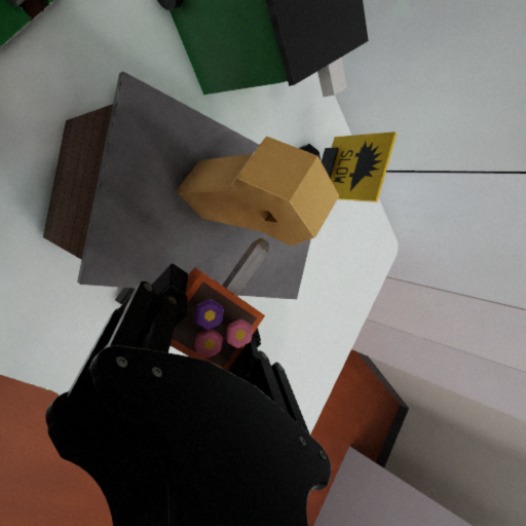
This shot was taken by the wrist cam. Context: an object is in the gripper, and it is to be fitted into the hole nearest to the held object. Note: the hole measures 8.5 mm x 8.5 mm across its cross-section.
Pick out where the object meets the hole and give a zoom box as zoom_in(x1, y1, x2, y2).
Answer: zoom_in(200, 200, 310, 310)
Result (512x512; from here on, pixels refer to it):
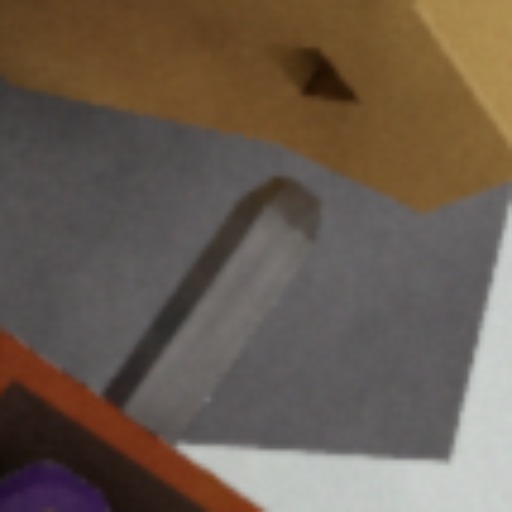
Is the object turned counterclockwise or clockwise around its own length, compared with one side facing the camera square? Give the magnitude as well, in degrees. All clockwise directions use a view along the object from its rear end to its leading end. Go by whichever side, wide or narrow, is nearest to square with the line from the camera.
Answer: Can't tell exactly from this view: probably between 29° clockwise and 3° counterclockwise. A closer look or another angle would help.
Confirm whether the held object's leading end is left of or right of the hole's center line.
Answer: right
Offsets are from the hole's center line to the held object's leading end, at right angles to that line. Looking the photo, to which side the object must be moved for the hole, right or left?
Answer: Left
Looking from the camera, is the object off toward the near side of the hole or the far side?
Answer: Far side
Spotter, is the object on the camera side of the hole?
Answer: No
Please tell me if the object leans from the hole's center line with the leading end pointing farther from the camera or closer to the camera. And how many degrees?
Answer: closer, 10°
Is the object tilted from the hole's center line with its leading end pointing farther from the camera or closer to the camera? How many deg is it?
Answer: closer, 10°
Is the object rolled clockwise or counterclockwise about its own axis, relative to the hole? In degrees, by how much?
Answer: Hard to tell from this view: probably between 13° counterclockwise and 45° counterclockwise. A closer look or another angle would help.
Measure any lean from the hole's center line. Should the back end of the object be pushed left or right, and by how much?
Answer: Right, 3°
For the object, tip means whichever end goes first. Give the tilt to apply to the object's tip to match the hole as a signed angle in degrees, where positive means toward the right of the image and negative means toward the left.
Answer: -3°
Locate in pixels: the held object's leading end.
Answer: [300, 188]
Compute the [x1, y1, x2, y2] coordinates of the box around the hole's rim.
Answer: [259, 42, 362, 104]
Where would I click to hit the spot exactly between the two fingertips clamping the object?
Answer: [20, 496]
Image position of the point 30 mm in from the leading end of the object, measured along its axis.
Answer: [125, 439]
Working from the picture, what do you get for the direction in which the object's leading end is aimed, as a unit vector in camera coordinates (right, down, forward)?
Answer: [0.57, -0.82, 0.12]
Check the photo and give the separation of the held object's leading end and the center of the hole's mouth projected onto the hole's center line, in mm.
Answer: 10 mm
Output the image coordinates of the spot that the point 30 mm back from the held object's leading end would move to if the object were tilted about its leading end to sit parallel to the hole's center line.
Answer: [140, 444]
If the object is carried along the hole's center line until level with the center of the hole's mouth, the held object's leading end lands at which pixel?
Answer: [351, 107]
